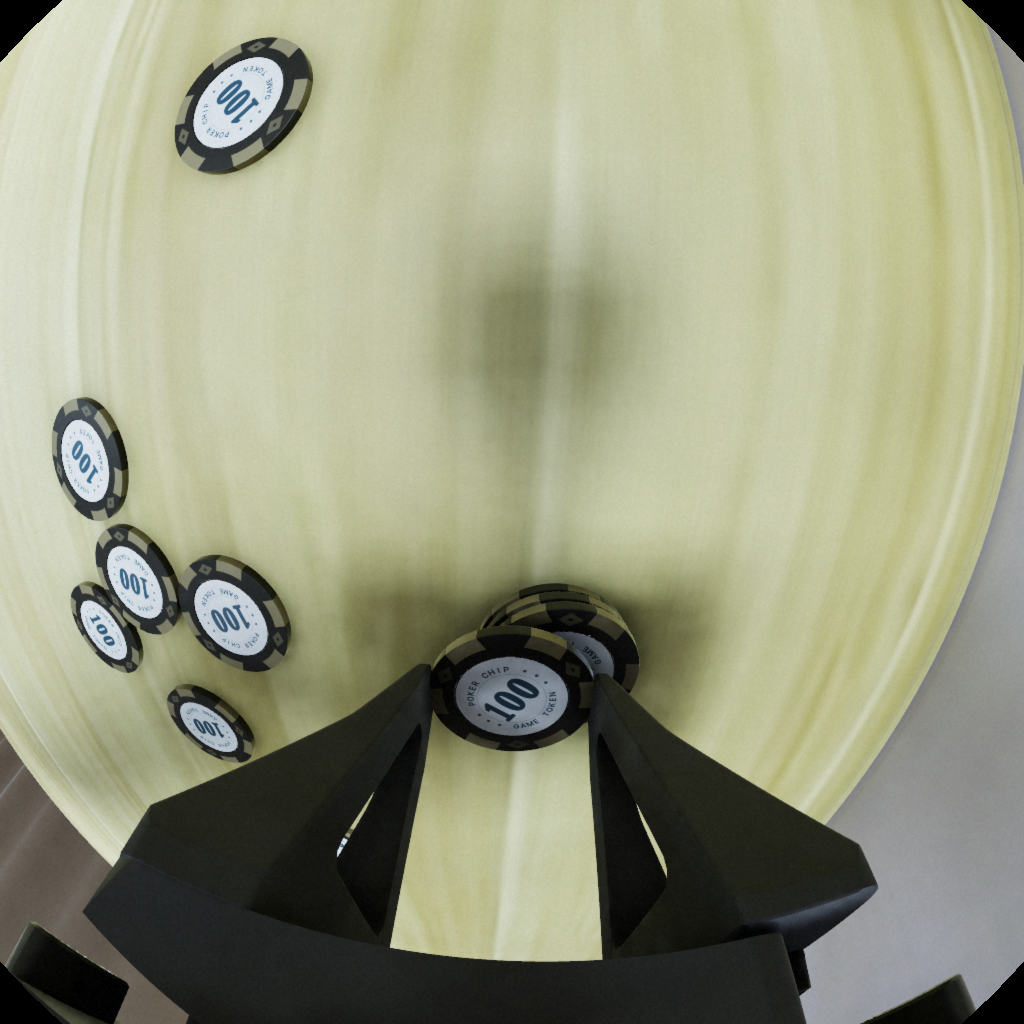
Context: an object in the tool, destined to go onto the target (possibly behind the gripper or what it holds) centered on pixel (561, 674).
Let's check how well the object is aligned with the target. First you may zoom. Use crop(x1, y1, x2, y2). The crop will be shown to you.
crop(330, 510, 700, 880)
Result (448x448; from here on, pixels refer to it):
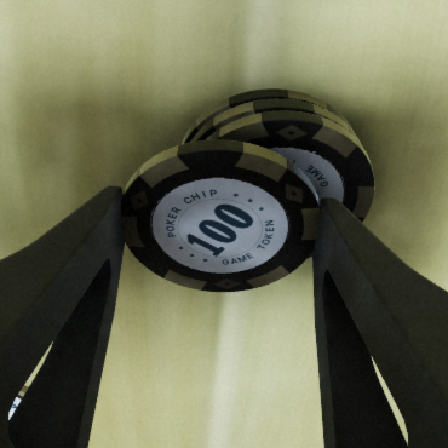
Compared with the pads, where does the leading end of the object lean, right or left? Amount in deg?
0 degrees
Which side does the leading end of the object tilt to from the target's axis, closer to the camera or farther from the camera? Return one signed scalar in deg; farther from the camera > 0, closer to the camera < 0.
0
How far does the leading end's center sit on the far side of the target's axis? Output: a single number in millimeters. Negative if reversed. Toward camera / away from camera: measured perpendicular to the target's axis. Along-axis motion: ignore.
0.7
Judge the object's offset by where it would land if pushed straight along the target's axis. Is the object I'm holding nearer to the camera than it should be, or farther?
It's farther than it should be.
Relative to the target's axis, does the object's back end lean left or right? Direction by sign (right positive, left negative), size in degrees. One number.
0
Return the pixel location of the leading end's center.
(220, 218)
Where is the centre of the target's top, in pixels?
(279, 199)
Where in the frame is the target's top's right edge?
(375, 194)
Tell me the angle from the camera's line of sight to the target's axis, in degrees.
41 degrees
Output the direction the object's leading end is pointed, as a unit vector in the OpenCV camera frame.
[0.03, -0.37, 0.93]
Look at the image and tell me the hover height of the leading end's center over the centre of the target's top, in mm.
4.9 mm
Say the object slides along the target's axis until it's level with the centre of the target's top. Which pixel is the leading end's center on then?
(221, 203)
